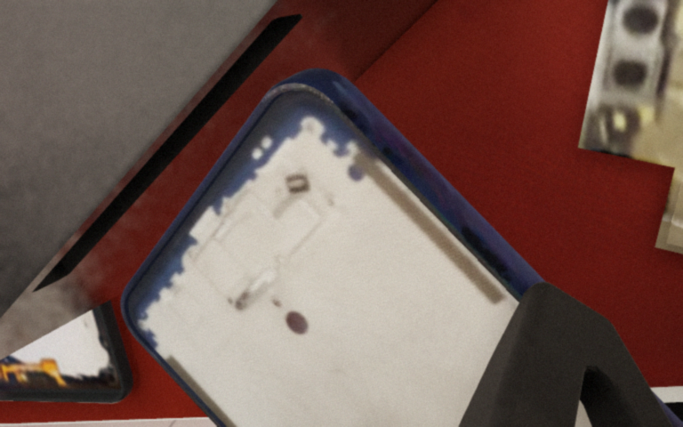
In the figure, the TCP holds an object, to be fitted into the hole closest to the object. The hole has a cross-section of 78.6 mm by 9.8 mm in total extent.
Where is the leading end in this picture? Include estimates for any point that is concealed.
(197, 195)

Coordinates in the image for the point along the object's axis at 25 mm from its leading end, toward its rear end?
(292, 294)

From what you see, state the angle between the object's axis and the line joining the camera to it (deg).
79

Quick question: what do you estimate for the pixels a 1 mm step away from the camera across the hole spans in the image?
1.4

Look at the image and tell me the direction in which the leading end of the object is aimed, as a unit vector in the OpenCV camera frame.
[-0.69, -0.72, 0.05]

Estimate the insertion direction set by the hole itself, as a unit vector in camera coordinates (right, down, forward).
[-0.62, -0.78, 0.06]

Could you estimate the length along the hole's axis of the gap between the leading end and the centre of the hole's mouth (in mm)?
7.1

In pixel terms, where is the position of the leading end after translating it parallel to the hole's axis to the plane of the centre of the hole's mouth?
(173, 164)

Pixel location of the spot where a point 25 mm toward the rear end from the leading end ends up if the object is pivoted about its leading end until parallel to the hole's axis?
(282, 303)

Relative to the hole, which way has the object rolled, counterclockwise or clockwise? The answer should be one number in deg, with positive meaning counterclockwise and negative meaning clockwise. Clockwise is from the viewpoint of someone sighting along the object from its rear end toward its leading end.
7

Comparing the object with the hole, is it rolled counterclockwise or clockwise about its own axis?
counterclockwise

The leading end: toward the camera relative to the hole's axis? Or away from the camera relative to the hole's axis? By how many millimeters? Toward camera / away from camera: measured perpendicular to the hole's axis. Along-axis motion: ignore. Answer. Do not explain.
6.3 mm away

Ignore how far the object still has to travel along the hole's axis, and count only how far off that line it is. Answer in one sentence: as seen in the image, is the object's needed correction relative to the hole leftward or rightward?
Its needed correction is leftward.

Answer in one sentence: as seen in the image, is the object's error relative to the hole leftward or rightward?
Its error is rightward.

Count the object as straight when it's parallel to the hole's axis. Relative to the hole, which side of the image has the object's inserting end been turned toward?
Left
